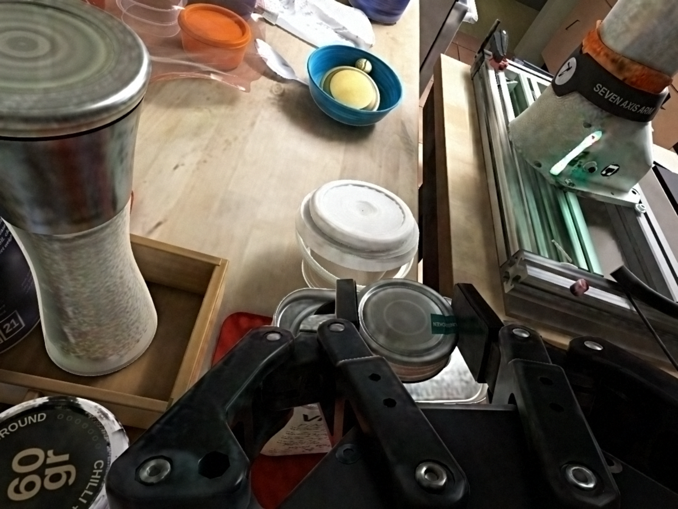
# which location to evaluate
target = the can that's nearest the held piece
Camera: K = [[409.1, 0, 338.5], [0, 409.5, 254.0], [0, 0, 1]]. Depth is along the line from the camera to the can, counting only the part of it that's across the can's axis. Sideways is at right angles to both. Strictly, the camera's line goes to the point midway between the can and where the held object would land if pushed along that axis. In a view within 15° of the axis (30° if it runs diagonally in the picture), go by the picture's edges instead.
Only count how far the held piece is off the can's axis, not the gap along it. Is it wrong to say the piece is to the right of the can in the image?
No
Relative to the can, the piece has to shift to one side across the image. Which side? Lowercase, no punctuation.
left
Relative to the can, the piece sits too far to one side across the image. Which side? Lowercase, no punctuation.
right
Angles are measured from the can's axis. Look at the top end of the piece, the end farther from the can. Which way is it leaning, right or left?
Left
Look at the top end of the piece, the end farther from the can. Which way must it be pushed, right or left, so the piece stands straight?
Right
